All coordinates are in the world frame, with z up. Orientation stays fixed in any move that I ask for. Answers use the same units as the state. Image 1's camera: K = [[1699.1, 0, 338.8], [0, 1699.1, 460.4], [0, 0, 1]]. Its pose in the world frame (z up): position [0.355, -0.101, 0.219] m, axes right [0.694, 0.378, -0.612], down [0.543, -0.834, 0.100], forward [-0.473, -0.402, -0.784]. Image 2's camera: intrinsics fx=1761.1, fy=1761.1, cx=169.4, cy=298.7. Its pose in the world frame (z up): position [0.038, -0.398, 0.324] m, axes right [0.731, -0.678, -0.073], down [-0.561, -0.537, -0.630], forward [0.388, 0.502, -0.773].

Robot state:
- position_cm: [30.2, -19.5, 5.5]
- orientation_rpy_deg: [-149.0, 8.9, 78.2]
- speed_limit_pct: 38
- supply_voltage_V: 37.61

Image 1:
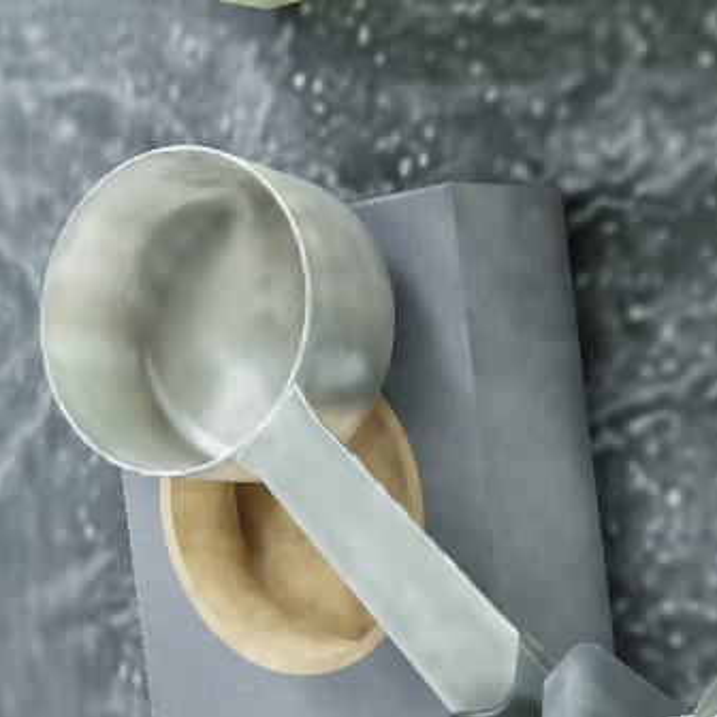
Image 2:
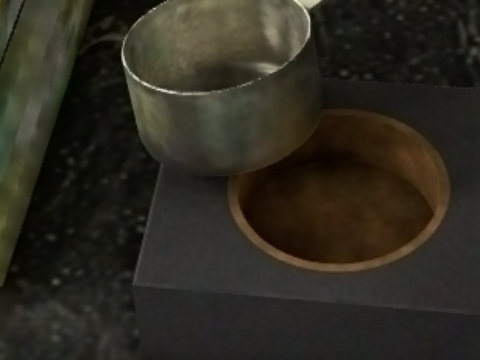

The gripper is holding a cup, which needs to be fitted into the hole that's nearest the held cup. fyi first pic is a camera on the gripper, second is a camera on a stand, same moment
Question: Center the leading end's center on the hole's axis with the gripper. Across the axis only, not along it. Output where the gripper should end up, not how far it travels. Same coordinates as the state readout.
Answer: [31.0, -22.0, 5.5]
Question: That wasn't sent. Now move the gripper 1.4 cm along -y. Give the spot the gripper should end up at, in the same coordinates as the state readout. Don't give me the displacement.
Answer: [30.2, -20.9, 5.5]
